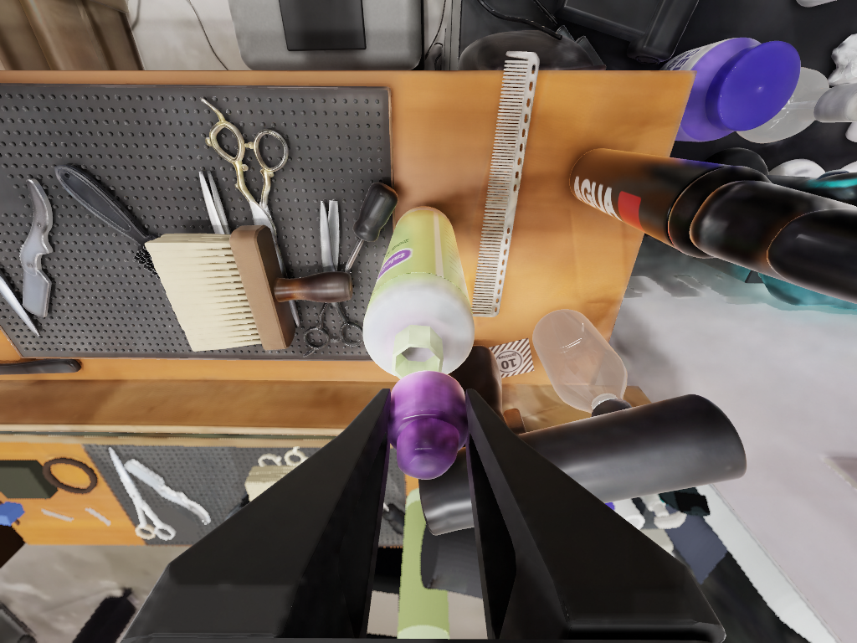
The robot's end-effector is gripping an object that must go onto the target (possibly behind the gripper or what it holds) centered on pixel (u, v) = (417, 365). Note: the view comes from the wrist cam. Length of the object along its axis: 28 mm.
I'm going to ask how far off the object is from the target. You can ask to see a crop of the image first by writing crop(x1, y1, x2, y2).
crop(350, 320, 530, 500)
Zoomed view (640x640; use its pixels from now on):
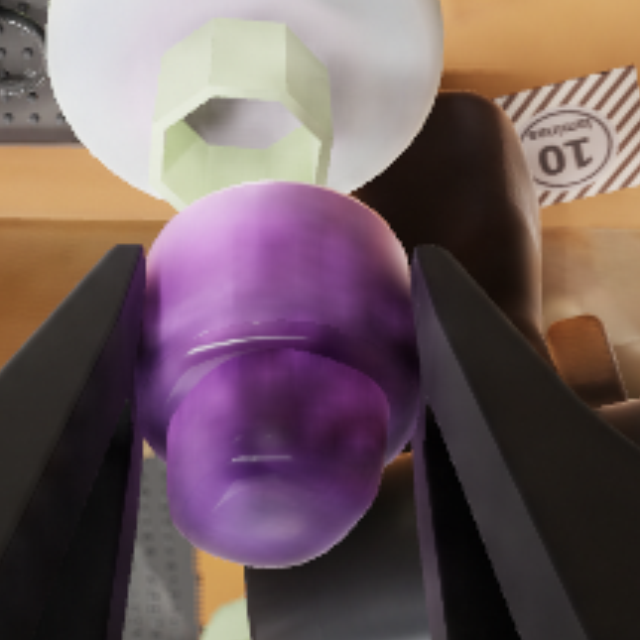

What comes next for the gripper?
Tilt the object's tail end 3 degrees towards the camera, pivoting on its leading end. Move the object 4 mm left and 2 mm towards the camera. Then push it straight on.
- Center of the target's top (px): (239, 162)
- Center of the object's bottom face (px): (276, 273)
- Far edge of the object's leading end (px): (272, 361)
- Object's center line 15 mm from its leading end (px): (277, 392)
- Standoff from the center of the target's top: 17 mm
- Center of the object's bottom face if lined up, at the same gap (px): (234, 261)
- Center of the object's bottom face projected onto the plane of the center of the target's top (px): (277, 174)
